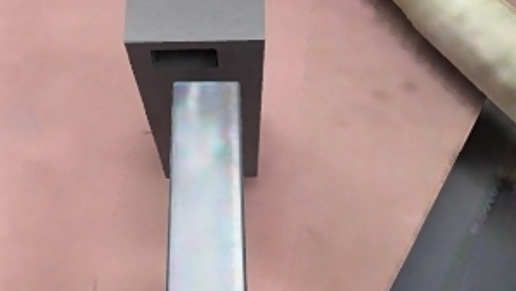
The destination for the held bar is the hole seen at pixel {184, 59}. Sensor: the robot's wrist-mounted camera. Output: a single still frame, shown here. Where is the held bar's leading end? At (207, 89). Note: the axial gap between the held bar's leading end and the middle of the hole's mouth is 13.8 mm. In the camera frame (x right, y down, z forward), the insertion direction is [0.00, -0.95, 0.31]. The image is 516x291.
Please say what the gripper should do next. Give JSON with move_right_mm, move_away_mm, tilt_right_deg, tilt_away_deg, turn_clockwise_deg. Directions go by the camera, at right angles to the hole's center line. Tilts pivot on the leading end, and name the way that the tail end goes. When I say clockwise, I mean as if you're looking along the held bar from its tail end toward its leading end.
{"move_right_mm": -7.0, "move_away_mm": 4.5, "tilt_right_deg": -1, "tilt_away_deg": 6, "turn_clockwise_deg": -2}
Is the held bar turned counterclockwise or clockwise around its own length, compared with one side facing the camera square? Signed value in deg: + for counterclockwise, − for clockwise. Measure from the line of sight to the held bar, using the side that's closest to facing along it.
2
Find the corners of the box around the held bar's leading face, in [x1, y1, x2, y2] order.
[172, 79, 240, 98]
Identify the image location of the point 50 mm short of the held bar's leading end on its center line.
(207, 240)
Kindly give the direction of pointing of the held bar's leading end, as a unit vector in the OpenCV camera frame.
[-0.01, -0.91, 0.41]
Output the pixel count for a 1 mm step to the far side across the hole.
2.1
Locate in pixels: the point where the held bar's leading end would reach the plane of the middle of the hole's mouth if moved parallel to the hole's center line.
(207, 50)
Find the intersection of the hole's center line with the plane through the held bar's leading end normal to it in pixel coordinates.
(183, 97)
